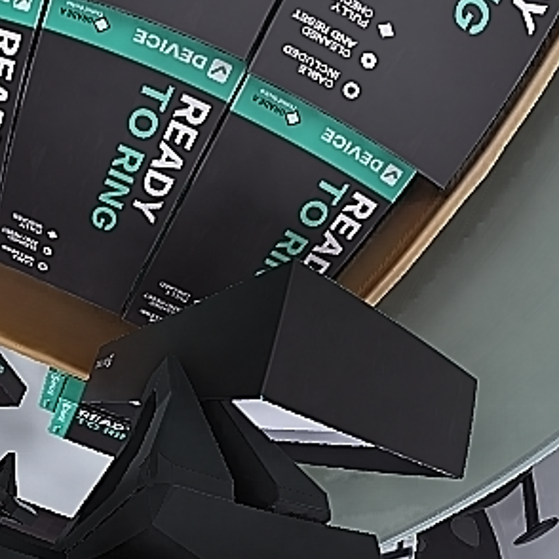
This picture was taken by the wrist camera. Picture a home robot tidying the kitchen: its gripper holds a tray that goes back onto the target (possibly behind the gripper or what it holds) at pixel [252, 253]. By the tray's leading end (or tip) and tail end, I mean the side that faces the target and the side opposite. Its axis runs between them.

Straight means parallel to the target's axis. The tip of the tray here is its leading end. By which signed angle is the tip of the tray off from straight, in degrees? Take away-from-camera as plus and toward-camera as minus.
-26°
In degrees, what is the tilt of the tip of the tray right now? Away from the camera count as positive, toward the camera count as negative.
-26°
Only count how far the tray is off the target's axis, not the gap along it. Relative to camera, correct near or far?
Near
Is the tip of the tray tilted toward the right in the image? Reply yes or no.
yes
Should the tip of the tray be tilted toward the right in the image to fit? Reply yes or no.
no
